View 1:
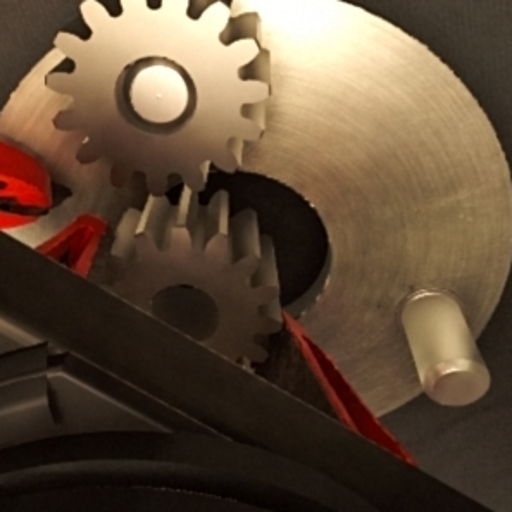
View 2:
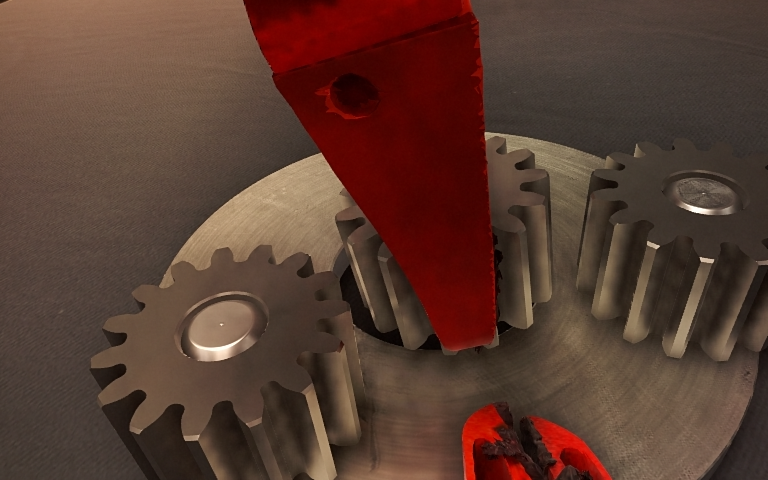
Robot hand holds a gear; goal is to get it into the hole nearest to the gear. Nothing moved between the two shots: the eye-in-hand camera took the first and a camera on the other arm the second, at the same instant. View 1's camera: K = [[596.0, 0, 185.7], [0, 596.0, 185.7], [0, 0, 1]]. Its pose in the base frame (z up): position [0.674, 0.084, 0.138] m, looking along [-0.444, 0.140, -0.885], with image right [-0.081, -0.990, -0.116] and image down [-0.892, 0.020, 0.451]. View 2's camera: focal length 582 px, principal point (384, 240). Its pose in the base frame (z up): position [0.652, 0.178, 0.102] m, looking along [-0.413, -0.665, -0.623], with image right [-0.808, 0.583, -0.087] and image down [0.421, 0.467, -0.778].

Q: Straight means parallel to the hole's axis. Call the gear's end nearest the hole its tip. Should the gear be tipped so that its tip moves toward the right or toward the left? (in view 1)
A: Its tip should move toward the right.

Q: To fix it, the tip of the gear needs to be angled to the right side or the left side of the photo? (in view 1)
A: It needs to be angled to the right side.

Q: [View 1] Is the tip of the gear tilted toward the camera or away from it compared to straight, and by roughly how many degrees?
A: Away from the camera, 7.2°

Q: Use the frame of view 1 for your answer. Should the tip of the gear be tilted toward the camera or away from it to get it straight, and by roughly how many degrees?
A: Toward the camera, 7.2°
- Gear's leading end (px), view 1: (190, 261)
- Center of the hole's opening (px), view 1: (232, 258)
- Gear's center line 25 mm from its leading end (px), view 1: (183, 314)
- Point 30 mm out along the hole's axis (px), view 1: (225, 336)
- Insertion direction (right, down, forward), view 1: [0.12, -0.45, 0.88]
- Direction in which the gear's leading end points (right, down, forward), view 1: [0.07, -0.34, 0.94]
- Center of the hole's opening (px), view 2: (434, 267)
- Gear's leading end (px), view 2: (455, 280)
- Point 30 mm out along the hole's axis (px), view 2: (429, 161)
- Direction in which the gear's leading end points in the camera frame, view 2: [0.21, 0.75, 0.63]
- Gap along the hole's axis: 4.3 mm
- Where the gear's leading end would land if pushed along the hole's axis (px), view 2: (455, 294)
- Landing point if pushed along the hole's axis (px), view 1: (192, 252)

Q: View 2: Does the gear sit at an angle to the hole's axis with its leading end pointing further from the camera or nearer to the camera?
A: Further

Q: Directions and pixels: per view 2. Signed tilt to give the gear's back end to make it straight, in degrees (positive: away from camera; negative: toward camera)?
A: +1.9°
